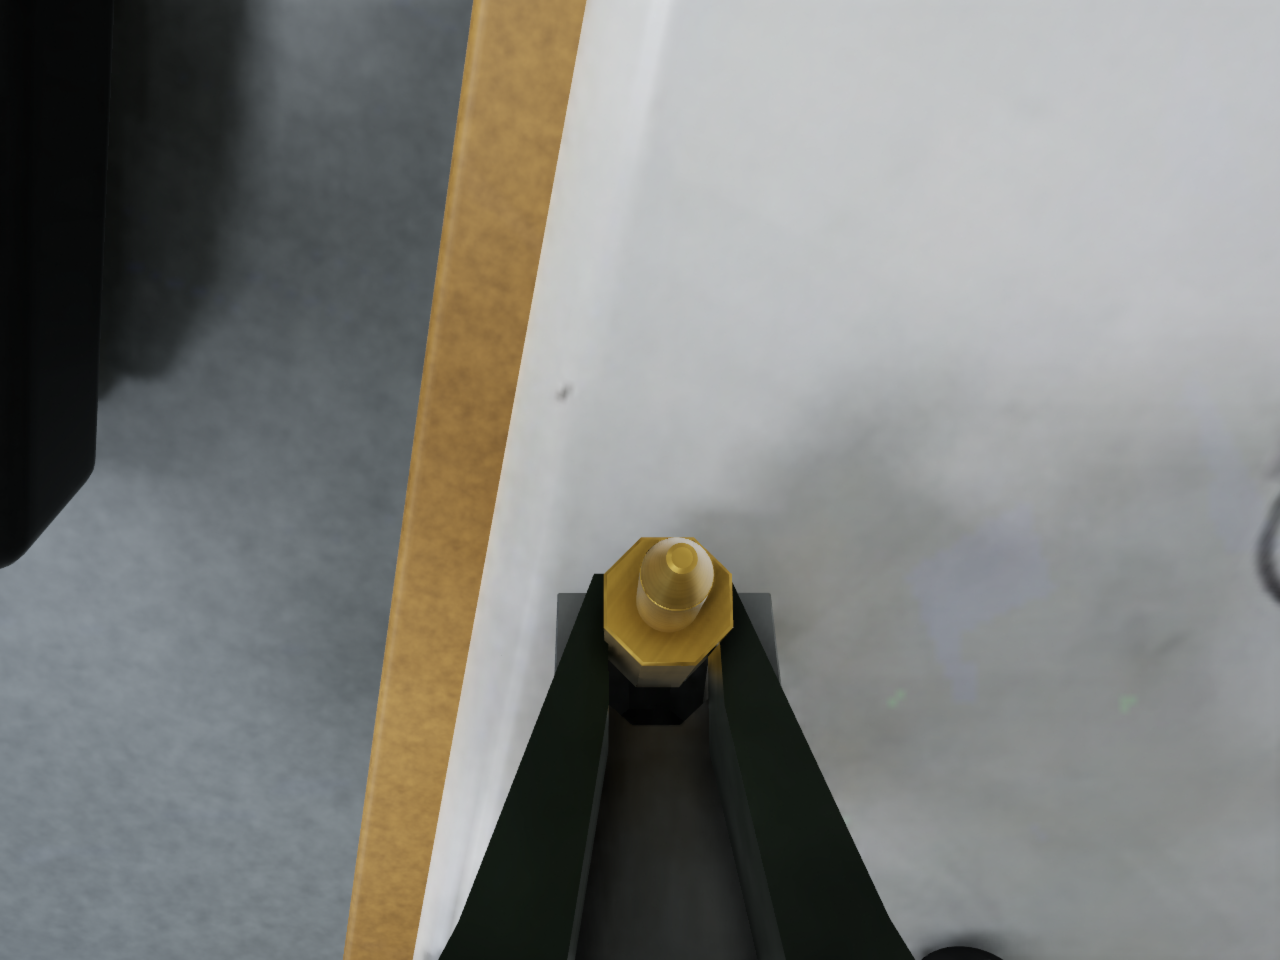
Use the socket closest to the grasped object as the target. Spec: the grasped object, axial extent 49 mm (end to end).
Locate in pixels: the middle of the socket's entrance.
(654, 675)
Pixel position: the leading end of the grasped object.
(656, 635)
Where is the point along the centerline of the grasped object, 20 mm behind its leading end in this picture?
(664, 611)
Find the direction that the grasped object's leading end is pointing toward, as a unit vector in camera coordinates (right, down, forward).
[-0.02, 0.25, 0.97]
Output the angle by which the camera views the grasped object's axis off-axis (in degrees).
7°
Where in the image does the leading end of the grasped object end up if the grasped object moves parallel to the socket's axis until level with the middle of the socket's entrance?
(655, 654)
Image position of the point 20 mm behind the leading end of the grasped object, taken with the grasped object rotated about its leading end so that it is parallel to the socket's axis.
(663, 528)
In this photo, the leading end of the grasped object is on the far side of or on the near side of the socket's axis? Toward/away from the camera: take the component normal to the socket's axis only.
far side
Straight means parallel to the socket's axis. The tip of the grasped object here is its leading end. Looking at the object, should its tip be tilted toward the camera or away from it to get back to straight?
toward
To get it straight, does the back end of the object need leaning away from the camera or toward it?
Away from the camera
